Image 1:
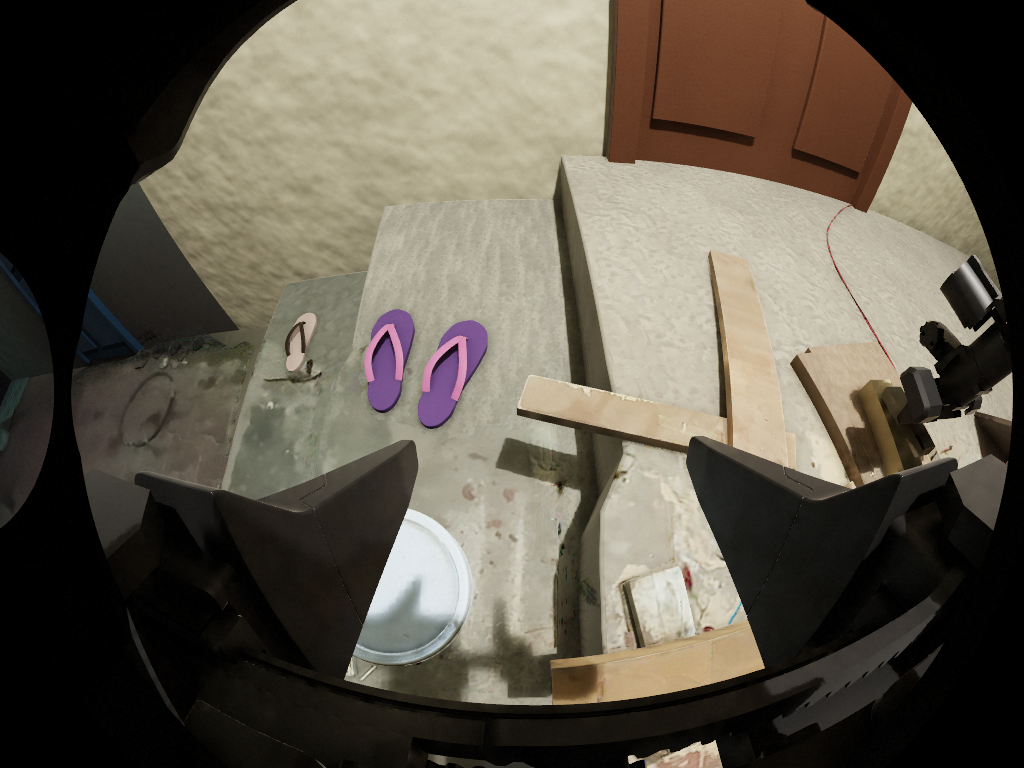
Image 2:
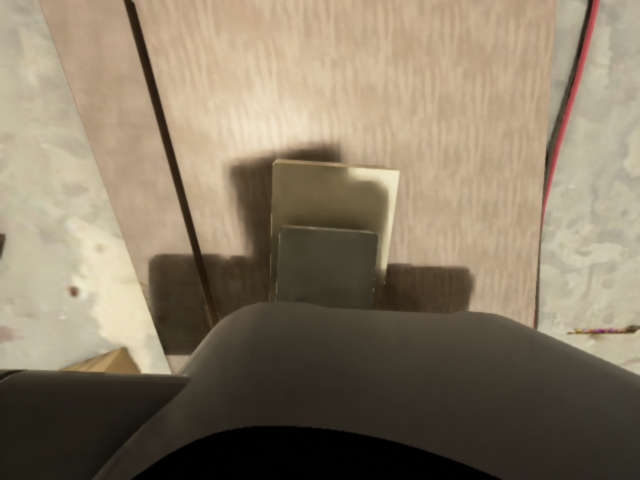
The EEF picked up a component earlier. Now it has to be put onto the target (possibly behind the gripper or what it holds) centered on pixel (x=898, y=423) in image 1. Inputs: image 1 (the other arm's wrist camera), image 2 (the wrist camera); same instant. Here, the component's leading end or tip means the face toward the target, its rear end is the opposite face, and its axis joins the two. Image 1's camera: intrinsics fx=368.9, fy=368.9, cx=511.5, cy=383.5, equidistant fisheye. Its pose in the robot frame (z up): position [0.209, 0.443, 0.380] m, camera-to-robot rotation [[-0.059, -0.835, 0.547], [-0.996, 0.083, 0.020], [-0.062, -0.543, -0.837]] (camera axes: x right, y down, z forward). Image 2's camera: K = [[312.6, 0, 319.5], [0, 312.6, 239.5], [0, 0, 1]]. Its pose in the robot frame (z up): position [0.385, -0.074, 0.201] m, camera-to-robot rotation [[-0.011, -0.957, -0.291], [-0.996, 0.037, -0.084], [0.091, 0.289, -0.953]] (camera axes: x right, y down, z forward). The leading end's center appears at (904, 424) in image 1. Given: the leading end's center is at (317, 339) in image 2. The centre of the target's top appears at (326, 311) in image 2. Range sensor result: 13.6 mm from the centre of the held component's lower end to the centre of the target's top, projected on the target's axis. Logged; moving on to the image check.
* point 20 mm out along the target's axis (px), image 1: (907, 416)
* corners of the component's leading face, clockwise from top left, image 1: (880, 395), (894, 394), (928, 454), (914, 458)
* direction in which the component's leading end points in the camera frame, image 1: [0.07, 0.70, 0.71]
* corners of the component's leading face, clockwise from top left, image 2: (281, 224), (369, 230), (350, 444), (267, 444)
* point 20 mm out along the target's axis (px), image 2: (330, 333)
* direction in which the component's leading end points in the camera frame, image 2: [-0.09, -0.10, 0.99]
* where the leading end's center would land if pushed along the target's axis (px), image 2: (315, 324)
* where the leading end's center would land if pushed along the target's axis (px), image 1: (898, 428)
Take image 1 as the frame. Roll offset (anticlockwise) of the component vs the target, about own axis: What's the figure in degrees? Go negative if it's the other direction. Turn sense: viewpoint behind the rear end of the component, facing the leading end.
-1
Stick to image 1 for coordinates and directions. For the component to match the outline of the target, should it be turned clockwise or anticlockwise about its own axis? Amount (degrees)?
anticlockwise, 1 deg
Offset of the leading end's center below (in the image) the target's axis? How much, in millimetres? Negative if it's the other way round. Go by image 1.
6.1
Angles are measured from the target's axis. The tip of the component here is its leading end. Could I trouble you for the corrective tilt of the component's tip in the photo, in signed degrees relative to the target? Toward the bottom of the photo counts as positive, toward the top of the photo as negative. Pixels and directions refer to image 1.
-11°
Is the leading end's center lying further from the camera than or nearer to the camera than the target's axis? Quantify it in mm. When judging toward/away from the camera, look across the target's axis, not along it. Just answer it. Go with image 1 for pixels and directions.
nearer, 7.0 mm
